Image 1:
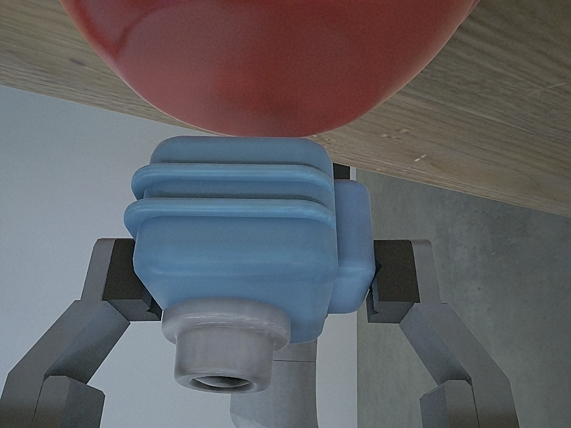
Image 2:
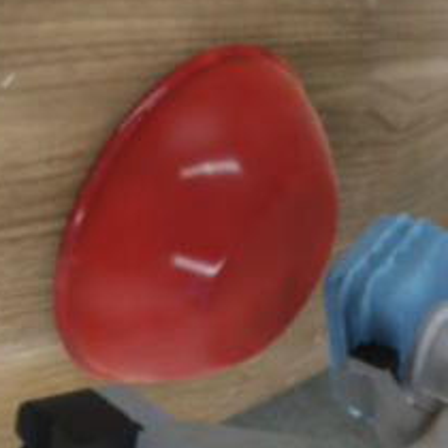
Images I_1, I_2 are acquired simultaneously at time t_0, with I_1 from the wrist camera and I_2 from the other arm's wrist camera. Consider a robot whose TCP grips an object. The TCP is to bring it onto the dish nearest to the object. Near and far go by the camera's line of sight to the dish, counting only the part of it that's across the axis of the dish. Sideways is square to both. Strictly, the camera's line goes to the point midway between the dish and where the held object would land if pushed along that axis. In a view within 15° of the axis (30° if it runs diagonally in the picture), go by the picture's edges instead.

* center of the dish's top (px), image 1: [253, 85]
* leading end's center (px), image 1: [249, 197]
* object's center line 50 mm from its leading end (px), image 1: [238, 373]
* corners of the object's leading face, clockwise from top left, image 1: [153, 131], [327, 132], [314, 242], [195, 241]
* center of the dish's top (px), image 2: [278, 274]
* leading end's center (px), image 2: [358, 307]
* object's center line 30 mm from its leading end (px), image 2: [421, 330]
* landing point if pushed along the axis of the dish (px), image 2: [281, 257]
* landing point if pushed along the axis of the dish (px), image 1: [258, 72]
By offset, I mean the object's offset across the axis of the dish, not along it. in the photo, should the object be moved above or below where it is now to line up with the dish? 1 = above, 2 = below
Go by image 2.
2
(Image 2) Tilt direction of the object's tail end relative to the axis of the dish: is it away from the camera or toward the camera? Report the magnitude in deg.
toward, 10.2 deg
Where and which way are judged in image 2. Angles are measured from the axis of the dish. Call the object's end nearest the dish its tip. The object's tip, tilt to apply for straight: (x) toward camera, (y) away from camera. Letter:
x
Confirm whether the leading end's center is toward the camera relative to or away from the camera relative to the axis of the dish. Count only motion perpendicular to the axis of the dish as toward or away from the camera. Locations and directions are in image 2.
toward
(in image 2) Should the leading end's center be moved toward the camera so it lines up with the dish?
no
